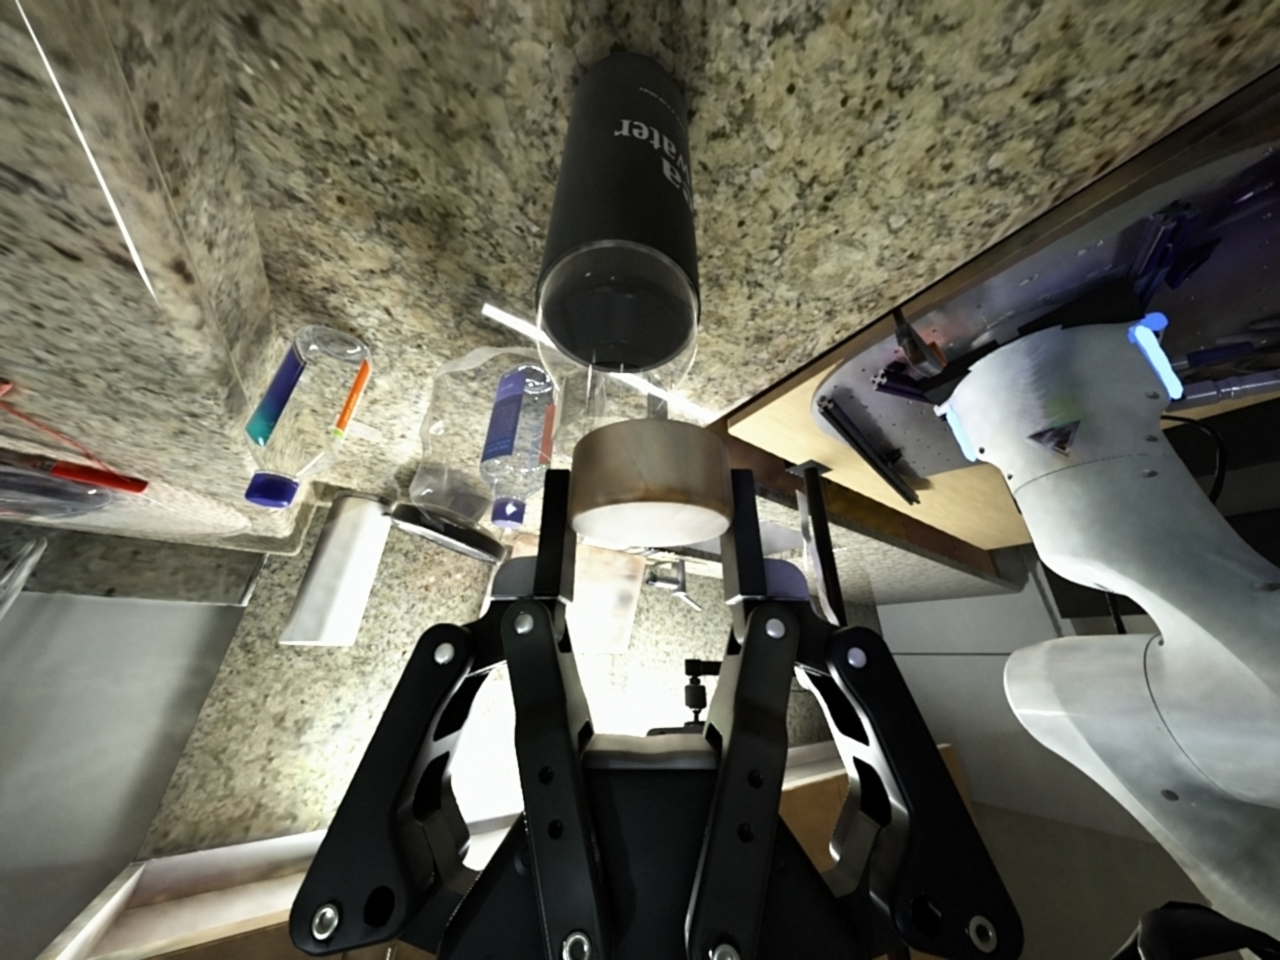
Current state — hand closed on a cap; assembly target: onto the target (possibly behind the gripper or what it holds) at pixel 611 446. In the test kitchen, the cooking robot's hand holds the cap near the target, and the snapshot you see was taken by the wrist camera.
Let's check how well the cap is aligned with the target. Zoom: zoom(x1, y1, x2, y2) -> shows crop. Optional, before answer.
zoom(490, 260, 830, 600)
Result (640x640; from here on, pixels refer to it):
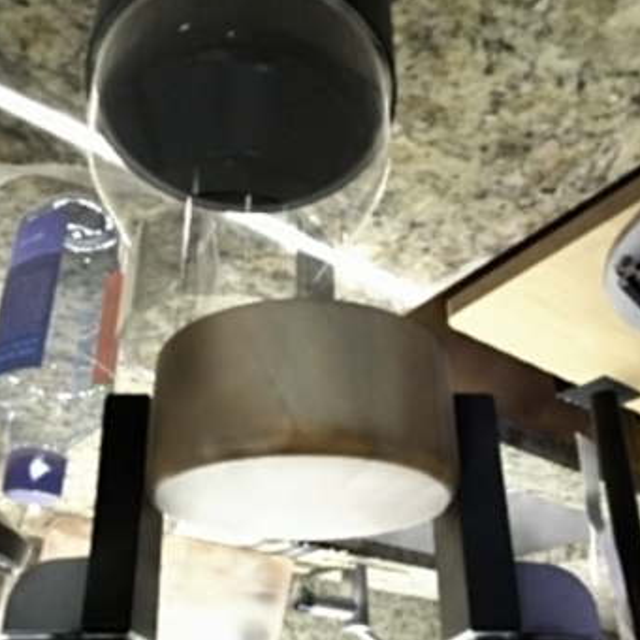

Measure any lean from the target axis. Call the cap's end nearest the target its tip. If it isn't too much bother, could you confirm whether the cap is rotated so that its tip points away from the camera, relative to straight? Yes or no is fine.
No

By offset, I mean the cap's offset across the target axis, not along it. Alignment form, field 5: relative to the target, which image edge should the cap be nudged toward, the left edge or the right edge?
Left edge

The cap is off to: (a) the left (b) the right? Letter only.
b

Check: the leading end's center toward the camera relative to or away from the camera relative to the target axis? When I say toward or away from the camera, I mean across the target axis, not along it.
toward

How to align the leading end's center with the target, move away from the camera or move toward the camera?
away
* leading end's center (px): [301, 374]
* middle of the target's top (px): [228, 351]
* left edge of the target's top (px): [117, 347]
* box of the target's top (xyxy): [117, 288, 336, 399]
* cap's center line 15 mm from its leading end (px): [301, 457]
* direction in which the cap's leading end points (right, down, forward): [0.01, -0.92, 0.40]
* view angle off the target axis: 60 degrees
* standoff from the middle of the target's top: 12.2 mm
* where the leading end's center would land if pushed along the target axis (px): [301, 314]
